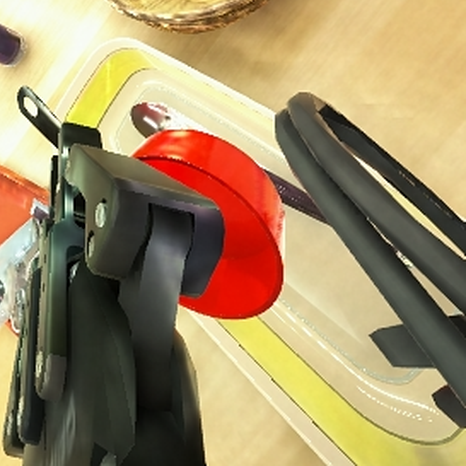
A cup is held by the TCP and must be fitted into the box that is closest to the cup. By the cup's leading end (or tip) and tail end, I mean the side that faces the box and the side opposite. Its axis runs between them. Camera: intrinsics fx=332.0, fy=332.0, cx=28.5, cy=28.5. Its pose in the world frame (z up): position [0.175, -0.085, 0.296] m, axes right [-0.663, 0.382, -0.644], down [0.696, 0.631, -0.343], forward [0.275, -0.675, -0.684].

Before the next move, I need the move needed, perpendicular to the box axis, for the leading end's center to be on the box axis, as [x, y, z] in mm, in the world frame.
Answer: [-0.3, 0.4, 0.0]
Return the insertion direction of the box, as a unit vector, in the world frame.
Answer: [0.00, 0.00, -1.00]
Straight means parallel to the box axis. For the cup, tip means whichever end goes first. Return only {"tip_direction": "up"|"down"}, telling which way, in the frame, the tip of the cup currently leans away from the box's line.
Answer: {"tip_direction": "up"}
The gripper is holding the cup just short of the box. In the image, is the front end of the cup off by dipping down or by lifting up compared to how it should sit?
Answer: up
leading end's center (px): [199, 192]
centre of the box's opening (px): [210, 193]
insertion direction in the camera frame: [0.64, 0.34, 0.68]
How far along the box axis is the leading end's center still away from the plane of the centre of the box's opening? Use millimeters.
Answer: Can't tell exactly when looking along the axis: about 16 to 40 mm. A look from the side would settle it.
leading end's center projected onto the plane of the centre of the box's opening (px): [209, 192]
